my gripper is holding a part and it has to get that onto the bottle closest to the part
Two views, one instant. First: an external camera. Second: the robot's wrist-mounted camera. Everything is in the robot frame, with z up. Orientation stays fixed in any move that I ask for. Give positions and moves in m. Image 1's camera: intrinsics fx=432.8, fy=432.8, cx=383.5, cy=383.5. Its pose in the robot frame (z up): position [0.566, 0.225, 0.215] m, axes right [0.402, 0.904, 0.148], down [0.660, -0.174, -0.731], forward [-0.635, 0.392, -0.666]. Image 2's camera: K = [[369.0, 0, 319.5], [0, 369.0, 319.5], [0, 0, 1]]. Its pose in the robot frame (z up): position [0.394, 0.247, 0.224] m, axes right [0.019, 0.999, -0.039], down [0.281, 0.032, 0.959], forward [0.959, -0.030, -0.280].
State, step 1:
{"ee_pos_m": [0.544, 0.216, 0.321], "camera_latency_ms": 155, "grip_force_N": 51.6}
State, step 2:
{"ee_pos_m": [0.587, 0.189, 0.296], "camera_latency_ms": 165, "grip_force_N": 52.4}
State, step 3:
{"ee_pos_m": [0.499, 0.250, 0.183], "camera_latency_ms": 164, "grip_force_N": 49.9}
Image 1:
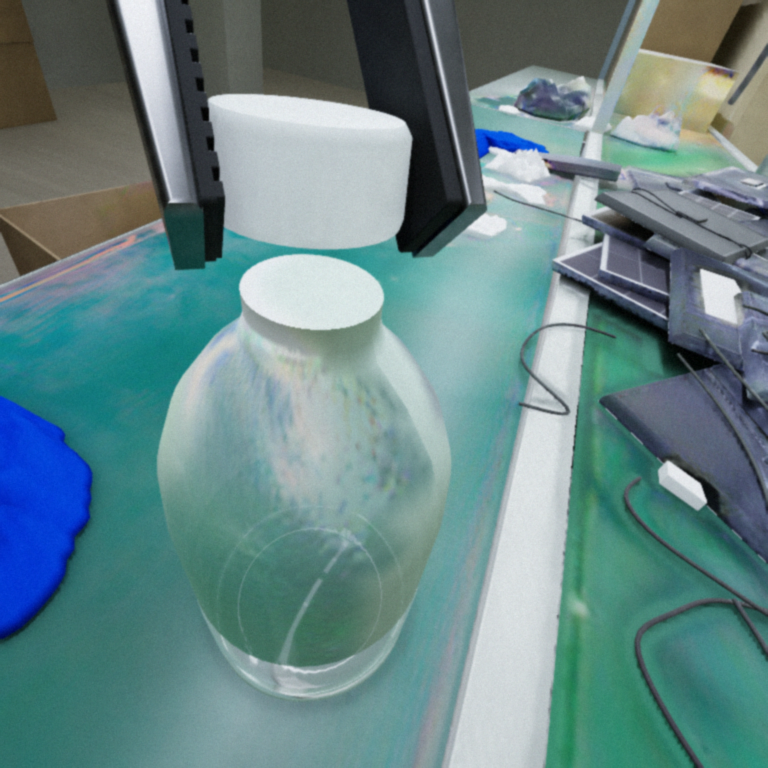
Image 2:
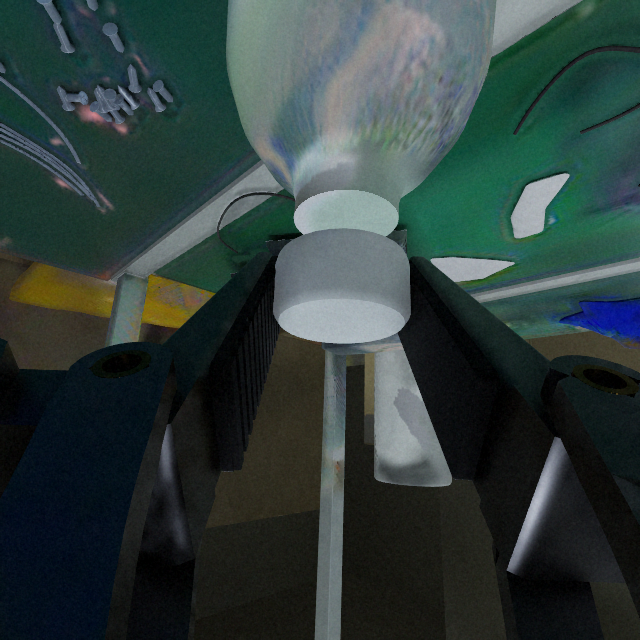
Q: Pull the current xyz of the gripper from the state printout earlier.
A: [0.499, 0.250, 0.183]

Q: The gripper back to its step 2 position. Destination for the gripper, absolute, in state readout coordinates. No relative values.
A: [0.587, 0.189, 0.296]

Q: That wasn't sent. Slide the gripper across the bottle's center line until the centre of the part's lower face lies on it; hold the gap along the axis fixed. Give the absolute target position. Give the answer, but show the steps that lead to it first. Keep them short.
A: Now at [0.499, 0.250, 0.183]
Move by [0.002, 0.001, 0.000]
x: 0.499 + 0.002 = 0.501
y: 0.250 + 0.001 = 0.251
z: 0.183 + 0.000 = 0.183
Answer: [0.501, 0.251, 0.183]

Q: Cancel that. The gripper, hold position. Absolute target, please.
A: [0.499, 0.250, 0.183]
